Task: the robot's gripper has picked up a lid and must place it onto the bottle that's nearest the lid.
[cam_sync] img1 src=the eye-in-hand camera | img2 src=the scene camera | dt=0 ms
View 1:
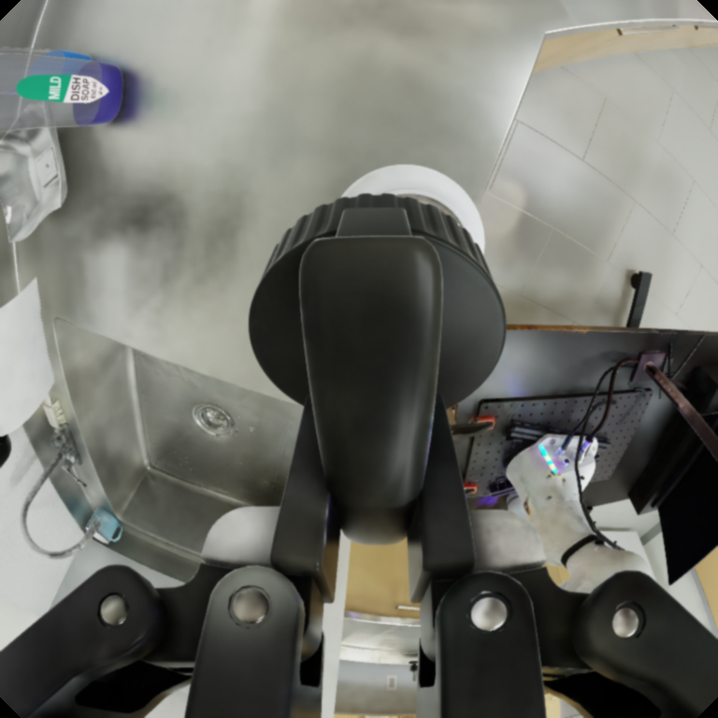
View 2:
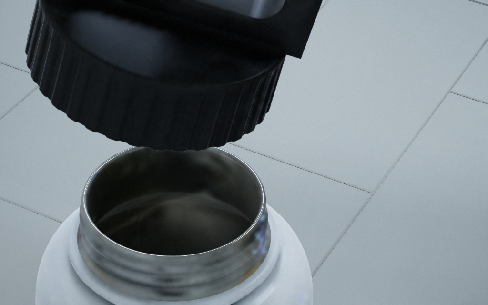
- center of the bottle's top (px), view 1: (411, 262)
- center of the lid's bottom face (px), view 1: (377, 302)
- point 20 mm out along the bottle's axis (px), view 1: (415, 275)
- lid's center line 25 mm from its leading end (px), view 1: (376, 360)
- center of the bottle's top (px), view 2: (174, 195)
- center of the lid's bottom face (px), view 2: (150, 69)
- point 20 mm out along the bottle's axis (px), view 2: (173, 144)
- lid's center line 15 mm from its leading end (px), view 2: (161, 26)
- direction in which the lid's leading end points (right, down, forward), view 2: [-0.24, 0.75, 0.62]
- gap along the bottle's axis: 57 mm
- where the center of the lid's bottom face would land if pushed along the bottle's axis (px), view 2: (153, 225)
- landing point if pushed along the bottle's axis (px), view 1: (379, 255)
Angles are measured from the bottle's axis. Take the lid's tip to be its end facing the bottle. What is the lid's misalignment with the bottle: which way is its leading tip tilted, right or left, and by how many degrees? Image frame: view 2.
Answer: Left, 12.7 degrees
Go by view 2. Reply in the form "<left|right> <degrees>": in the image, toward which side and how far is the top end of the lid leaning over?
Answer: right 12.7
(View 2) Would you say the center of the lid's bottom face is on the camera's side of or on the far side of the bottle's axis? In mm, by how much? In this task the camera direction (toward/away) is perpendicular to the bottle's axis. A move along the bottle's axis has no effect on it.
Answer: 14 mm to the camera's side
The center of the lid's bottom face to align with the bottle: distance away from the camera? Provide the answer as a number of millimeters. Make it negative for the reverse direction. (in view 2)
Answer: +14
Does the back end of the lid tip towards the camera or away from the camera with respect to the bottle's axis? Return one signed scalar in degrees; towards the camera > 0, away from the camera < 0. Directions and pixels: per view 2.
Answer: +2.2
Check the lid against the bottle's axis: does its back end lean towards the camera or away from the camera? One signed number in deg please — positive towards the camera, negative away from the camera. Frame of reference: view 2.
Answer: +2.2
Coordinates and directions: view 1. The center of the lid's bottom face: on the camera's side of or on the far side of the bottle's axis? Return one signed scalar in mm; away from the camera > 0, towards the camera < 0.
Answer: -5
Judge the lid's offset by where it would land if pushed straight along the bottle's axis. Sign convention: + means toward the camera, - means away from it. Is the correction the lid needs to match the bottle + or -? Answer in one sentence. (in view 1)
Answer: The correction is -.
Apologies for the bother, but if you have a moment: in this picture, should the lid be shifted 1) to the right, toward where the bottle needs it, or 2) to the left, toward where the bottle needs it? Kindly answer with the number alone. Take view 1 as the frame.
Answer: 1
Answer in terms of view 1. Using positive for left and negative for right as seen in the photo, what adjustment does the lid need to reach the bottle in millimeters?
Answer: -14 mm
